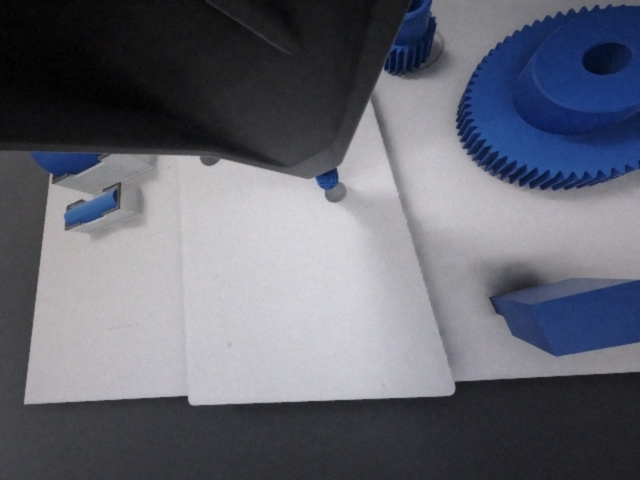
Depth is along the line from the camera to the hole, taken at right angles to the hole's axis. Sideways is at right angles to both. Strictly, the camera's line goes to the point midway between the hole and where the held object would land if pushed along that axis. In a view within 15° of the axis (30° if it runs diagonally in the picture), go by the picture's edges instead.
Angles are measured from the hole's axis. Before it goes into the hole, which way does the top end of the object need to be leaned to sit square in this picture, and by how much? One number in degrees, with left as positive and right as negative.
6°

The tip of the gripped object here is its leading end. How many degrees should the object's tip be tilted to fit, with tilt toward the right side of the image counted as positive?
6°

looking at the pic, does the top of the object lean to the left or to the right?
right

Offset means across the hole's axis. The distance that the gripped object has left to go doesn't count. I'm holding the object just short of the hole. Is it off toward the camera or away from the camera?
It's off away from the camera.
